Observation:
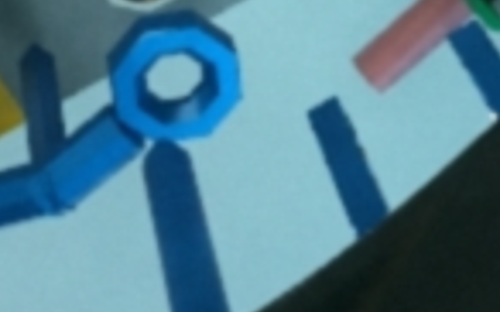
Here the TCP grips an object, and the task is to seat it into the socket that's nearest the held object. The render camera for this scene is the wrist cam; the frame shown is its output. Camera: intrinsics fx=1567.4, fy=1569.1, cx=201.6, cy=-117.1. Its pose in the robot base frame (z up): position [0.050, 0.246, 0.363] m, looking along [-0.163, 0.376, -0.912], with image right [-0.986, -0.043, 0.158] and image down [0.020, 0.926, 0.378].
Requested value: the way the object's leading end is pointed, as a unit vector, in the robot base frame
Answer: [-0.01, 0.00, -1.00]
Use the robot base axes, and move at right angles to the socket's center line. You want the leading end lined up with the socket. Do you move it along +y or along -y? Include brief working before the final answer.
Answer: Move right ≈ 3.7 mm, along [-0.97, -0.26, 0.00]
Move farther from the camera ≈ -3.5 mm, along [-0.26, 0.97, 0.00]
y: 3.7 × -0.26 + -3.5 × 0.97 = -4.4 mm
Answer: -y
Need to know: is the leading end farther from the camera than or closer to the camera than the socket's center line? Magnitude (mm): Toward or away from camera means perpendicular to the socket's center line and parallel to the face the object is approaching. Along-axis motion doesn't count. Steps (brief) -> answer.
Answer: Leading end at (162, 147), socket at (177, 85)
Gap along the axis ≈ 7.1 mm
Pushed straight in, it lands at (155, 117)
Its miss has a component of 24.5 px farther from the camera
Scale that way ≈ 6.93 px/mm
Offset = 24.5 / 6.93 = 3.5 mm
Answer: 3.5 mm farther
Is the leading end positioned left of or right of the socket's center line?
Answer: left
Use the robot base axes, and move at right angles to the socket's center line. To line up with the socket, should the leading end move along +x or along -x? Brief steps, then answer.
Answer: Move right ≈ 3.7 mm, along [-0.97, -0.26, 0.00]
Move farther from the camera ≈ -3.5 mm, along [-0.26, 0.97, 0.00]
x: 3.7 × -0.97 + -3.5 × -0.26 = -2.7 mm
Answer: -x
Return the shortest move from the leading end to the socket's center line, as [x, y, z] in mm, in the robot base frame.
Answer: [-2.6, -4.4, 0.0]
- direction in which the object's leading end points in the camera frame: [-0.15, -0.38, 0.91]
